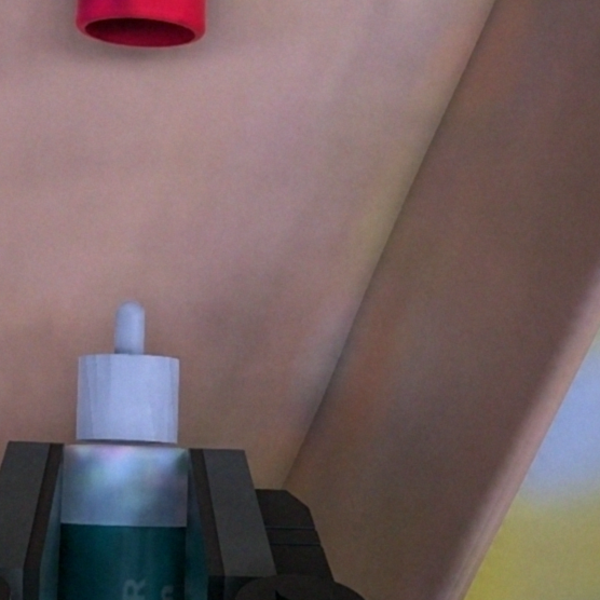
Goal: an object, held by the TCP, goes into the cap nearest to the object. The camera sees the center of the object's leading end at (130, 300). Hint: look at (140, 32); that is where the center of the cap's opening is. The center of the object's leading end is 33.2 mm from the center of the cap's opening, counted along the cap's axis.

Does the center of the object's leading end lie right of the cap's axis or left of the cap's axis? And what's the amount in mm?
right, 0.4 mm
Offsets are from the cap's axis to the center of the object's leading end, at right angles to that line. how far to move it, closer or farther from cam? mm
closer, 1.8 mm
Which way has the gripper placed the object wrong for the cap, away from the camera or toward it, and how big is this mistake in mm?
Away from the camera, 1.8 mm.
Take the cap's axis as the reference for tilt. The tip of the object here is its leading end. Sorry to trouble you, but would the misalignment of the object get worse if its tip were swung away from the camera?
Yes
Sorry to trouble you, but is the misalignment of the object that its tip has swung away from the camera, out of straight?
Yes
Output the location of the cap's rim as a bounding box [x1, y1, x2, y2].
[84, 17, 195, 45]
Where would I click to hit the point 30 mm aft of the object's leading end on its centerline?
(124, 546)
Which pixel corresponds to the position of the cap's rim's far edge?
(139, 45)
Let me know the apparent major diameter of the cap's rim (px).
111 px
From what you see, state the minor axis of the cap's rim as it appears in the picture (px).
28 px
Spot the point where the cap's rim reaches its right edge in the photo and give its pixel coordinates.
(195, 34)
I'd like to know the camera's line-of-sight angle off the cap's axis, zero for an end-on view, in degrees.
76°
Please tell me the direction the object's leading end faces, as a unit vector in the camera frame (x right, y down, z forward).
[0.02, -0.99, 0.13]
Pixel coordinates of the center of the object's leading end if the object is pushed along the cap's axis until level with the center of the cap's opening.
(143, 35)
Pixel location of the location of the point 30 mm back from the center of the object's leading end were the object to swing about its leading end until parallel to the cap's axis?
(119, 543)
